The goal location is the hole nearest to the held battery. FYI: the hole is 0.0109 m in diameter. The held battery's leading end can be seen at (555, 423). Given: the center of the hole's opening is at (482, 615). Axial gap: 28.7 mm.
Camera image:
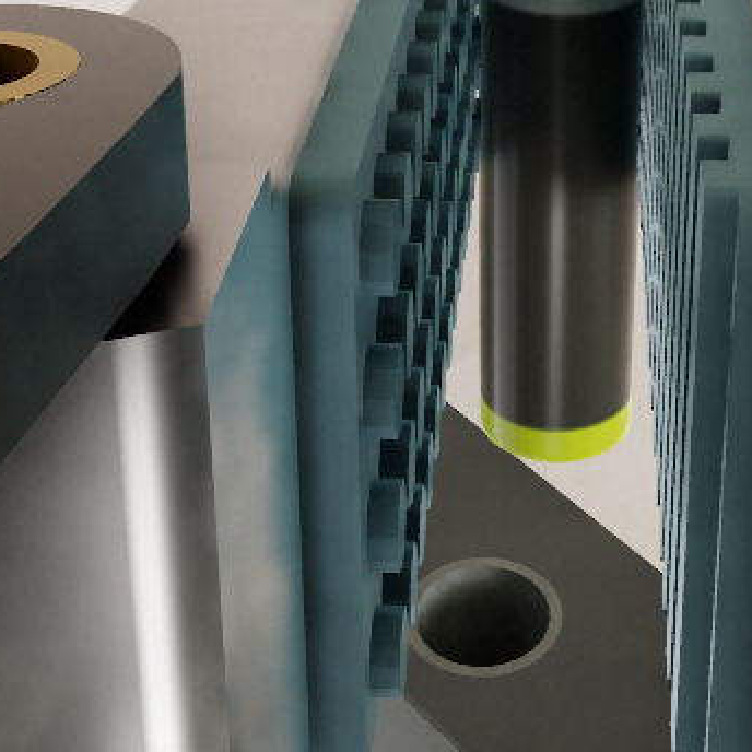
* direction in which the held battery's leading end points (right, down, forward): [-0.01, 0.86, 0.51]
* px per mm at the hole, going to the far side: 9.2
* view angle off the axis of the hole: 43 degrees
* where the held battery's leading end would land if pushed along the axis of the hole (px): (553, 705)
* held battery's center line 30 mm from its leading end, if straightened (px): (557, 40)
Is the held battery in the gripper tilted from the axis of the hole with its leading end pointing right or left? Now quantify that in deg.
left, 1 degree
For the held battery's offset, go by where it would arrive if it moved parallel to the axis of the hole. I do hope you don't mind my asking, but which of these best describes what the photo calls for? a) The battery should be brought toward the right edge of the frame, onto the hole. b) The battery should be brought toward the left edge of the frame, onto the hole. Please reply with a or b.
b
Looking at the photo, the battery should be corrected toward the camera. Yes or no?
No
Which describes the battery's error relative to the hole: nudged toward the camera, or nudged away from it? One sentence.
It's nudged toward the camera.
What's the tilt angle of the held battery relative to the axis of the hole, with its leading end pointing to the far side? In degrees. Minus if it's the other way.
-4
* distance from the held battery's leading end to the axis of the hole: 10.9 mm
